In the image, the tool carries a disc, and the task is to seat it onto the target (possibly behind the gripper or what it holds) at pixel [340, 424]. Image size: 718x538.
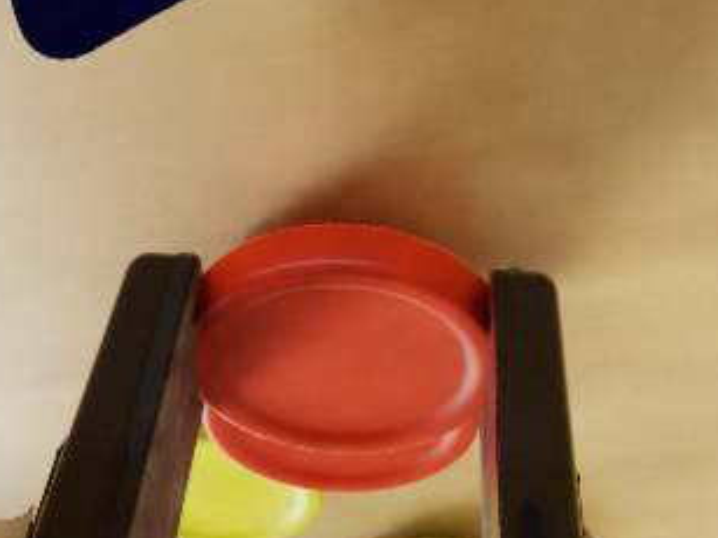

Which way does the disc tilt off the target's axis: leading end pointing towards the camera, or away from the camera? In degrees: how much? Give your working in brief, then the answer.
If it were straight, the disc would be seen about 54° from end-on
It's seen about 54° from end-on
Its rear end leans 54 - 54 = 0°
So: 0°
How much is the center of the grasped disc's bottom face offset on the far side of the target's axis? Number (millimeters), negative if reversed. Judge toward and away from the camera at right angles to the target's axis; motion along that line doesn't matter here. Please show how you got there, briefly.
Leading end at x=346, y=322, target at x=340, y=424
Gap along the axis ≈ 0.3 mm
Pushed straight on, it lands at x=346, y=320
Its miss has a component of 104.3 px towards the camera
Scale that way ≈ 5.37 px/mm
Offset = 104.3 / 5.37 = 19.4 mm
So: -19.4
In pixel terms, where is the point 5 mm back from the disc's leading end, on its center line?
x=343, y=365
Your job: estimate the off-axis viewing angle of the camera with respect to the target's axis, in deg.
59°
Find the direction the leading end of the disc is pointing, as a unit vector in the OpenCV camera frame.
[0.00, -0.64, 0.77]
